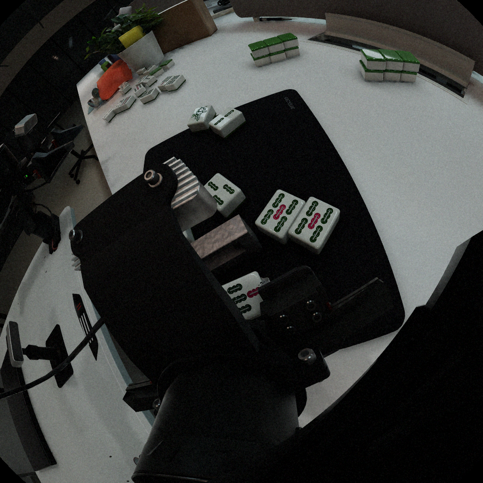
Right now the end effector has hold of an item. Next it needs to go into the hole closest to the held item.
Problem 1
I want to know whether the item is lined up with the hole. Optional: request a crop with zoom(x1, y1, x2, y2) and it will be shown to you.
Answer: zoom(160, 240, 290, 370)
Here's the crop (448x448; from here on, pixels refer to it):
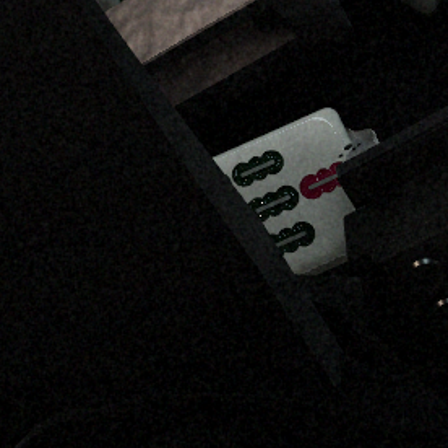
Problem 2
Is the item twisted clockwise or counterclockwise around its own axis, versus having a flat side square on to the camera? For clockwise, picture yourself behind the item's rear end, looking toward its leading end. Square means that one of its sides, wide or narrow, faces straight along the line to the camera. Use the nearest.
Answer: Counterclockwise
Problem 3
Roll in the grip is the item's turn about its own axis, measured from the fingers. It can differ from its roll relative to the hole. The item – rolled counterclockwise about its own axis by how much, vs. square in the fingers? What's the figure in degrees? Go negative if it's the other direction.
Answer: -12
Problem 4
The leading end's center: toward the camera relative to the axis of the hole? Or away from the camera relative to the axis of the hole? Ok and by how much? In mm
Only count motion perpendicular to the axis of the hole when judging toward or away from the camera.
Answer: Toward, 5.5 mm
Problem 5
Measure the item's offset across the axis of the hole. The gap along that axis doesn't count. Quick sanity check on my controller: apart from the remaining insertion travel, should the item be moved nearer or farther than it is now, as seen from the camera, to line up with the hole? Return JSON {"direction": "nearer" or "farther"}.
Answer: {"direction": "farther"}
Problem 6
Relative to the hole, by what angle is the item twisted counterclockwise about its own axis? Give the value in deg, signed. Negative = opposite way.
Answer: -13
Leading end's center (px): (253, 151)
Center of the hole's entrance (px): (213, 63)
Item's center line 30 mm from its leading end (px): (301, 263)
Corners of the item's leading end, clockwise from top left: (160, 177), (331, 101), (337, 127), (183, 194)
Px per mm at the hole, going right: 3.8
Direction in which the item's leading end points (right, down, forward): [-0.38, -0.81, 0.44]
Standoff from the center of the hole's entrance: 28.5 mm
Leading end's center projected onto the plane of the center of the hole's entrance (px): (212, 54)
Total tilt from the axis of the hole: 1°
